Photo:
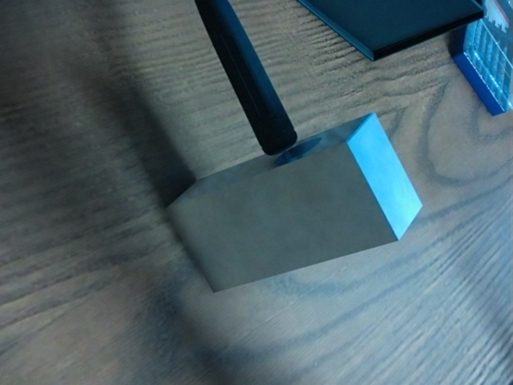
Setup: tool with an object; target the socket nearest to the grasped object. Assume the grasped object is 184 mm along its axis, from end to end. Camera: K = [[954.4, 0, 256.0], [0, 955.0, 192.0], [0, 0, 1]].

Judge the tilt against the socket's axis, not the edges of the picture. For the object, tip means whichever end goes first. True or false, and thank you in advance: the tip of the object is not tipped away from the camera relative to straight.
True

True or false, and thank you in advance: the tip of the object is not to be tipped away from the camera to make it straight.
False

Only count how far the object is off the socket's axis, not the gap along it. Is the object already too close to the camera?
No

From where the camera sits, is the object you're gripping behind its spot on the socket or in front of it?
Behind

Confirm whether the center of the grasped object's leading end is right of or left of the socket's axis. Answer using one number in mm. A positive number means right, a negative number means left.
-5.0

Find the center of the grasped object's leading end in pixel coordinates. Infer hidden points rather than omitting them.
[283, 150]

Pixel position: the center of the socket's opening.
[297, 150]

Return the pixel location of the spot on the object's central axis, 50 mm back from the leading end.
[233, 46]

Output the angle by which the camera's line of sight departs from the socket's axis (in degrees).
78°

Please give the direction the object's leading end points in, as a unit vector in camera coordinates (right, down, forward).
[0.43, 0.89, -0.13]

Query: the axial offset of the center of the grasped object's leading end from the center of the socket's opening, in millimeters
2.1 mm

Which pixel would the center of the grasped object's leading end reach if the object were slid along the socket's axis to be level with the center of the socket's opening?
[286, 155]

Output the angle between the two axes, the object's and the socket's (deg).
21°
